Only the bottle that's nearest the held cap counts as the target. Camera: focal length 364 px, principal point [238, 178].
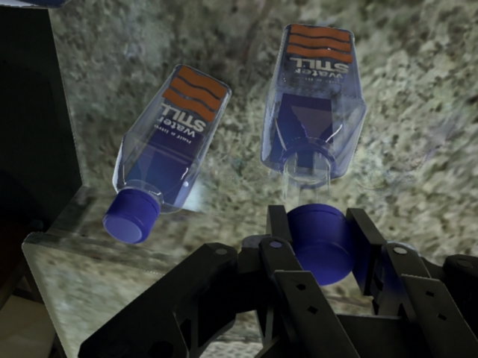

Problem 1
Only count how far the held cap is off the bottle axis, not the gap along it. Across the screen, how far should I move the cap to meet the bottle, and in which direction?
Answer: 4 mm to the left
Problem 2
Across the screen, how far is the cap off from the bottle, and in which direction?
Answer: 4 mm to the right
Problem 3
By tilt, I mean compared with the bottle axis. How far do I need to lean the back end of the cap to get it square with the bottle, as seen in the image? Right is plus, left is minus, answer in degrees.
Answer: -8°
